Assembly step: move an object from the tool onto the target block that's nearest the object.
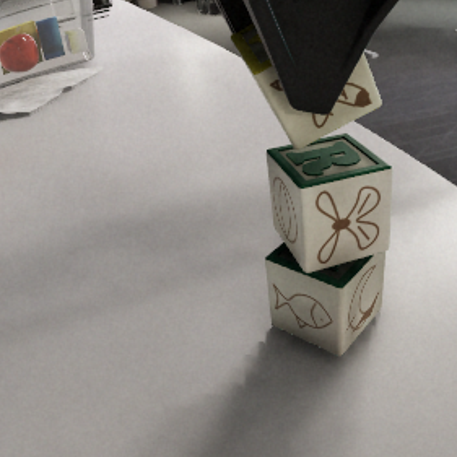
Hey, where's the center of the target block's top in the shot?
(326, 156)
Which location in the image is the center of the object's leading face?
(322, 105)
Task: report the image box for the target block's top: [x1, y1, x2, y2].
[264, 131, 395, 188]
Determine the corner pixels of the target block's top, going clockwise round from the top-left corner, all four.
(264, 148), (348, 131), (395, 166), (299, 188)
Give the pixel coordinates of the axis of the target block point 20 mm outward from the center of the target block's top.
(323, 93)
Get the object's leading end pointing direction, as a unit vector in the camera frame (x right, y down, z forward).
[0.43, 0.53, 0.73]
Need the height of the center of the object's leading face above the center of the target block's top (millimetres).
11.8
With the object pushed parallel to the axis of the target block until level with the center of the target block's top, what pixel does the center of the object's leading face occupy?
(324, 139)
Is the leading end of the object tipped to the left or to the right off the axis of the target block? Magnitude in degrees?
17 degrees right
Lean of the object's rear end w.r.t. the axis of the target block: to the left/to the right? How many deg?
17 degrees left
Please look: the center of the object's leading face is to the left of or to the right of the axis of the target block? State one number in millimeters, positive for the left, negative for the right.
0.4
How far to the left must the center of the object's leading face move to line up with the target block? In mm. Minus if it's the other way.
-0.4
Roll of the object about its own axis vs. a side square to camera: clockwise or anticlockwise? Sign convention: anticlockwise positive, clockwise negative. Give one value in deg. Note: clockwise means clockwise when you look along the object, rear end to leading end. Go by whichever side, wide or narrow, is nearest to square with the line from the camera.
7
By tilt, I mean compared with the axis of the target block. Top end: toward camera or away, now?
toward
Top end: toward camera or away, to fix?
away
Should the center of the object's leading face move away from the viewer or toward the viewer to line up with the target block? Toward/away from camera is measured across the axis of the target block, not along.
toward
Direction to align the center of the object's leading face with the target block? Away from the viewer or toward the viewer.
toward
